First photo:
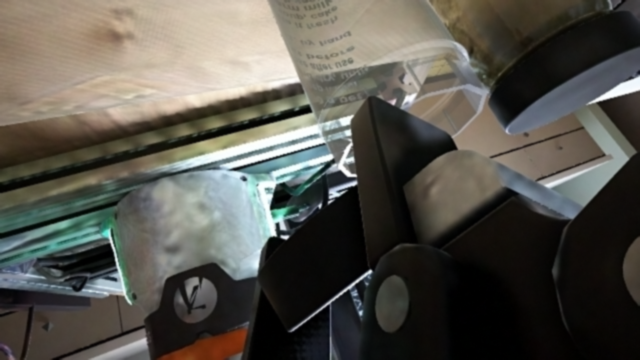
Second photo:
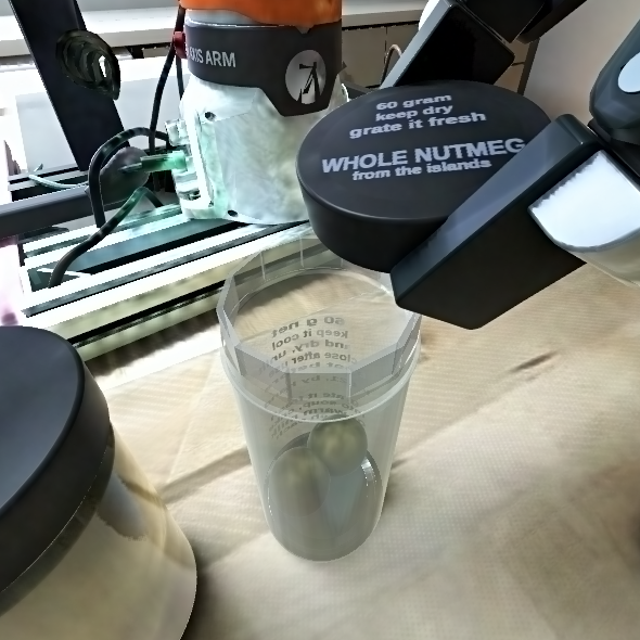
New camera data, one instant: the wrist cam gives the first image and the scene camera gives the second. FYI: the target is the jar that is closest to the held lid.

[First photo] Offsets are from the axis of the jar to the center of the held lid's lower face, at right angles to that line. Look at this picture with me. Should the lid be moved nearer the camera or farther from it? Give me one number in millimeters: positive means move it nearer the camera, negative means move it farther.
-9.6 mm
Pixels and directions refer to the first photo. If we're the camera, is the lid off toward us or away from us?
toward us
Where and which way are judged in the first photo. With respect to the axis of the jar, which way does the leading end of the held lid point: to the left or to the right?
Left
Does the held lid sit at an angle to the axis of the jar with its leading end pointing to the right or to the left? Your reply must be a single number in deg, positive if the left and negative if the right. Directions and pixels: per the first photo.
14
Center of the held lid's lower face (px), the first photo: [344, 221]
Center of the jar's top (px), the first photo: [410, 138]
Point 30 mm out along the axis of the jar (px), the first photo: [463, 236]
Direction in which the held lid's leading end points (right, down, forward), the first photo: [-0.57, -0.75, 0.32]
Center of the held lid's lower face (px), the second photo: [416, 190]
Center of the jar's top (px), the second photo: [320, 290]
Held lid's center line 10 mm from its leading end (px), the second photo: [416, 151]
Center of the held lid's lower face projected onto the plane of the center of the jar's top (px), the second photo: [407, 248]
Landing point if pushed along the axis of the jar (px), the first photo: [322, 167]
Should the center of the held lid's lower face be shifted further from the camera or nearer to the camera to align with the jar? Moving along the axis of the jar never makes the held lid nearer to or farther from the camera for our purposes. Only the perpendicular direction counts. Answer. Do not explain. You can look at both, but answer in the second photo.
Nearer
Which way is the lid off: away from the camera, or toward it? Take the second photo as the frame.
away
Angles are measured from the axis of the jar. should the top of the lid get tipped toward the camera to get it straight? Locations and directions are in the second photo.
no
